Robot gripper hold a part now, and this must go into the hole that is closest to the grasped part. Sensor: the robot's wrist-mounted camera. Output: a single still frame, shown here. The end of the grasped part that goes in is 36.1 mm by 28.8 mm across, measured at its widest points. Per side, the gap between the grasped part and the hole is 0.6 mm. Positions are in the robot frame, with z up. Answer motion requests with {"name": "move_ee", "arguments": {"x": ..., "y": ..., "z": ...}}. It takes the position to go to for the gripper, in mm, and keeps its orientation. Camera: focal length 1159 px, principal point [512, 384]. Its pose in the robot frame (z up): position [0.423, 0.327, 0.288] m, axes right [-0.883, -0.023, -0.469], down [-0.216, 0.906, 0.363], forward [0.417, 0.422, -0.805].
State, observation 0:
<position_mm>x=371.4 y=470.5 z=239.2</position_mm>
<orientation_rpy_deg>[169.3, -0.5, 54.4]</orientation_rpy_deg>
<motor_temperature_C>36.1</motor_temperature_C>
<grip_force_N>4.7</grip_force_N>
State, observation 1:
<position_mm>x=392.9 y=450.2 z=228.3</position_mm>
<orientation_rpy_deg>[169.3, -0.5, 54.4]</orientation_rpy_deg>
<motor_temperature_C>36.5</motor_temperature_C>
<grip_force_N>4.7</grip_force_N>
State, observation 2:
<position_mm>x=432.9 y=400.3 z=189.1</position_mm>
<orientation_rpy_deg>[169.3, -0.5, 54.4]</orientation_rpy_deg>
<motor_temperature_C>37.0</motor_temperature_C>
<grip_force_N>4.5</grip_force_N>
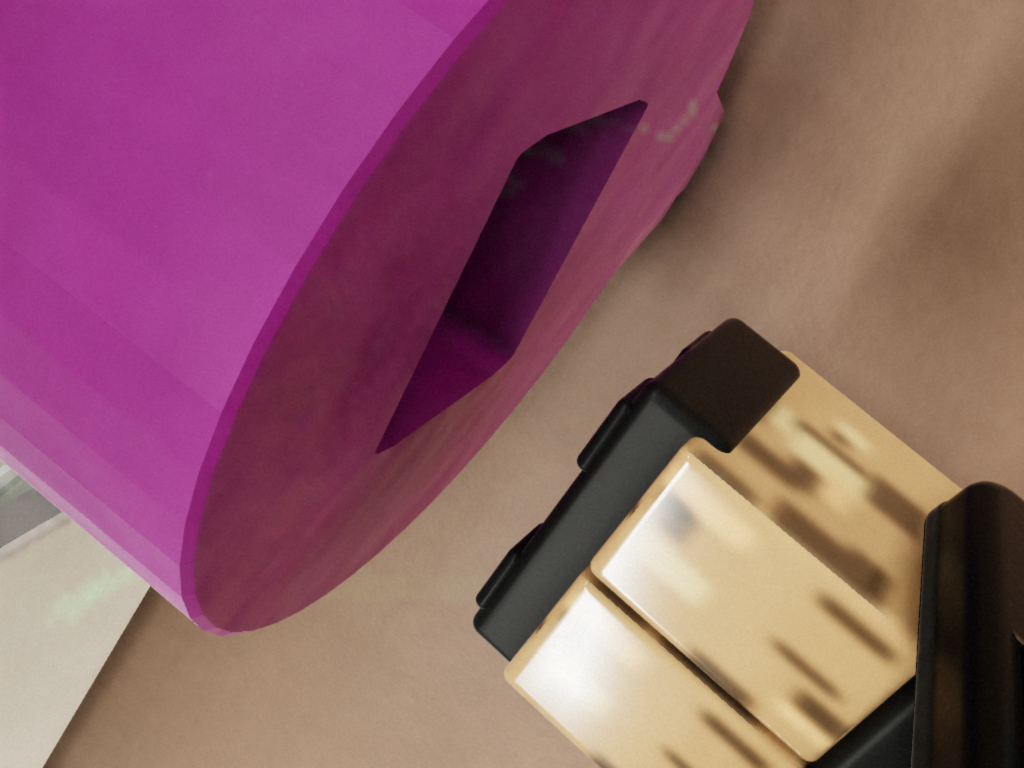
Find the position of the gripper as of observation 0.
x=371.4 y=470.5 z=239.2
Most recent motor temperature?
37.0 C
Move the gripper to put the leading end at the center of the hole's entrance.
{"name": "move_ee", "arguments": {"x": 443.5, "y": 382.7, "z": 186.7}}
